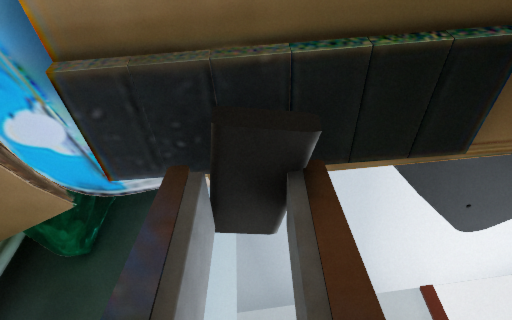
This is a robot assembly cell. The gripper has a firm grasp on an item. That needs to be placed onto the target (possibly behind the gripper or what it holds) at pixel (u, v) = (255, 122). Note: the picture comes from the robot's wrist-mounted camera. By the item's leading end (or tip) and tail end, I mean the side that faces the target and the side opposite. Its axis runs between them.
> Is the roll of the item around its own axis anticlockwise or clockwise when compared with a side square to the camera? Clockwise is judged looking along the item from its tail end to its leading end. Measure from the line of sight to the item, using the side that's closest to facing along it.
clockwise

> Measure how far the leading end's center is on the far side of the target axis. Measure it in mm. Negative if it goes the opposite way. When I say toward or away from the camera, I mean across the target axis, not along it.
-3

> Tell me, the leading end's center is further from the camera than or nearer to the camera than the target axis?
nearer

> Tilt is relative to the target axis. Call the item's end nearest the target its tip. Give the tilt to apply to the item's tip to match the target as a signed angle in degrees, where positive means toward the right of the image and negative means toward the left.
-3°

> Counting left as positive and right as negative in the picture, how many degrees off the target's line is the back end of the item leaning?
3°

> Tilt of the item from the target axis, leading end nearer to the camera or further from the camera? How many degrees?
8° nearer

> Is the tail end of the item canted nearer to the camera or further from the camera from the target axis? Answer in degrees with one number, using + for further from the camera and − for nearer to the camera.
8

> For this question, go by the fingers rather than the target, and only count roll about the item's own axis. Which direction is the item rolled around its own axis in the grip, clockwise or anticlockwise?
clockwise

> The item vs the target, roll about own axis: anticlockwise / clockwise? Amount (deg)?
10° clockwise

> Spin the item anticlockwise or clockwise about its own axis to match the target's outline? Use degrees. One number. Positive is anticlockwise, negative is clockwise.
10
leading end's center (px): (252, 176)
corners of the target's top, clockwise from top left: (208, 57), (292, 50), (289, 168), (228, 173)
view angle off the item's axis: 56°
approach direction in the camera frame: [-0.06, -0.71, 0.71]
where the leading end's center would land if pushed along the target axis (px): (247, 114)
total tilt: 9°
